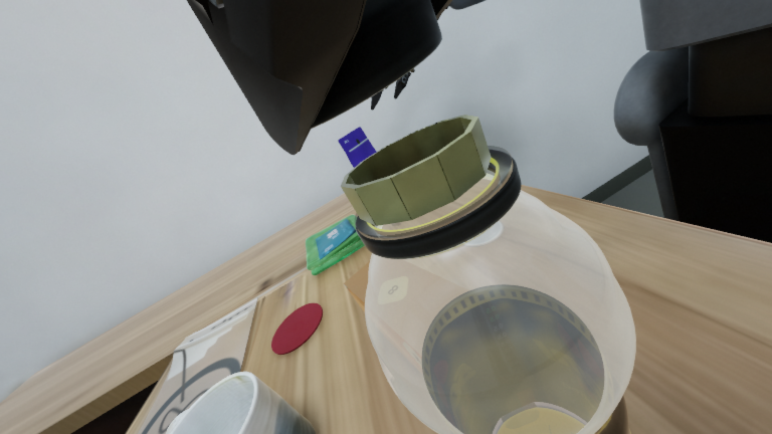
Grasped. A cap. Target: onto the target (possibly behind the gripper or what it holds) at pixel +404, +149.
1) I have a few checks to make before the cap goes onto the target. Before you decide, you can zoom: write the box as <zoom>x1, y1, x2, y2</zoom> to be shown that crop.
<zoom>290, 0, 610, 320</zoom>
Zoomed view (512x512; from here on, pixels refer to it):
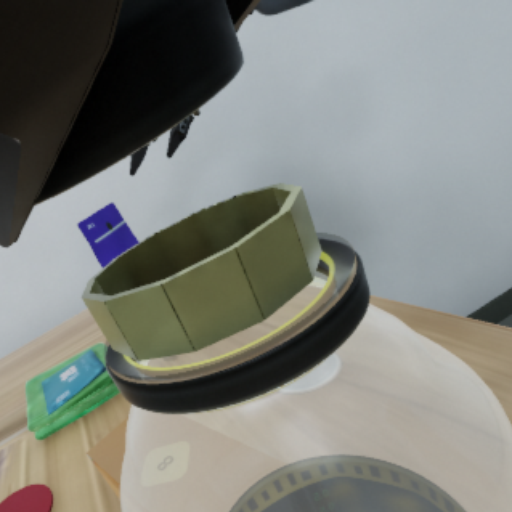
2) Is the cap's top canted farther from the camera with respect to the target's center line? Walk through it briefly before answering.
If it were straight, the cap would be seen about 94° from end-on
It's seen about 83° from end-on
Its top leans 94 - 83 = 11° closer to the camera, so its bottom points farther from the camera
Final answer: No
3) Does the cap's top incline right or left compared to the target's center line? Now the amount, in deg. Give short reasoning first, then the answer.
Bottom at (109, 138)
10 mm back along its center line: (71, 63)
If it were straight, that would be at (74, 64)
The difference has a component of 1.8 px left
At about 7.5 px/mm, that's 1.8 / 7.5 = 0.2 mm
Its top leans asin(0.2 / 10) = 1° that way, so its bottom points right
Final answer: Left, 1°
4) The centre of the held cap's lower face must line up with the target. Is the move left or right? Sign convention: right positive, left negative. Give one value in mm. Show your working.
Bottom at (109, 138), target at (183, 238)
Gap along the axis ≈ 17.2 mm
Pushed straight on, it lands at (161, 243)
Its miss has a component of 22.3 px left
Scale that way ≈ 6.42 px/mm
Offset = 22.3 / 6.42 = 3.5 mm
Final answer: 3.5
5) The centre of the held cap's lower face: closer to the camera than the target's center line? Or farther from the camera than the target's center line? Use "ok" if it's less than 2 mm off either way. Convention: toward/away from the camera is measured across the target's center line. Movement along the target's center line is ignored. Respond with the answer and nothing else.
Farther
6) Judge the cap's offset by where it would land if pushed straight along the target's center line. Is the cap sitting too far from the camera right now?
Yes
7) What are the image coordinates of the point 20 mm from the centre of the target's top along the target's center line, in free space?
(120, 101)
